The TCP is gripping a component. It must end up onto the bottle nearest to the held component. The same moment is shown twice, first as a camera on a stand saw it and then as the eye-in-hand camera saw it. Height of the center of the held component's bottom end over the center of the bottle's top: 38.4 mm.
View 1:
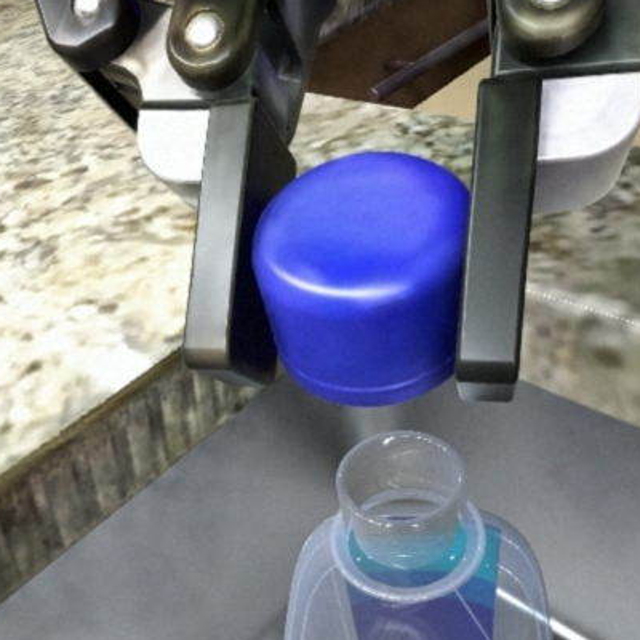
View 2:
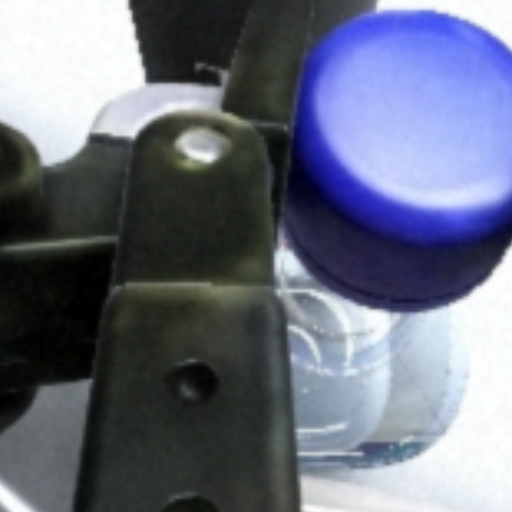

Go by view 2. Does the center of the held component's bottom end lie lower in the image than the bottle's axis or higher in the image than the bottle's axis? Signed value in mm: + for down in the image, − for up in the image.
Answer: -2.4
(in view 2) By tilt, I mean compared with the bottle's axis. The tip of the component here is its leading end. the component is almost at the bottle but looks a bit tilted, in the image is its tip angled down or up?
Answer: its tip is angled down.
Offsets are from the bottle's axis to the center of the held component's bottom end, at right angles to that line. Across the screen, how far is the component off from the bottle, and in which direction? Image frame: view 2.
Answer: 1.4 mm to the right
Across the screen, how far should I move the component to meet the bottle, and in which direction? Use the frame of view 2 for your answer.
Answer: 1.4 mm to the left
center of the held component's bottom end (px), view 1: x=374, y=326
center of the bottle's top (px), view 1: x=400, y=476
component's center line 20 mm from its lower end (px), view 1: x=360, y=227
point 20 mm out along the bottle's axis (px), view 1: x=392, y=401
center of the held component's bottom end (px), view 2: x=395, y=194
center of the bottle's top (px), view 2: x=350, y=263
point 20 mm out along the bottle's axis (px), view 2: x=366, y=240
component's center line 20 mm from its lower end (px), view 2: x=422, y=116
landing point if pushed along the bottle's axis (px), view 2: x=359, y=248
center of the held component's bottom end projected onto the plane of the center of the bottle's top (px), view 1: x=392, y=485
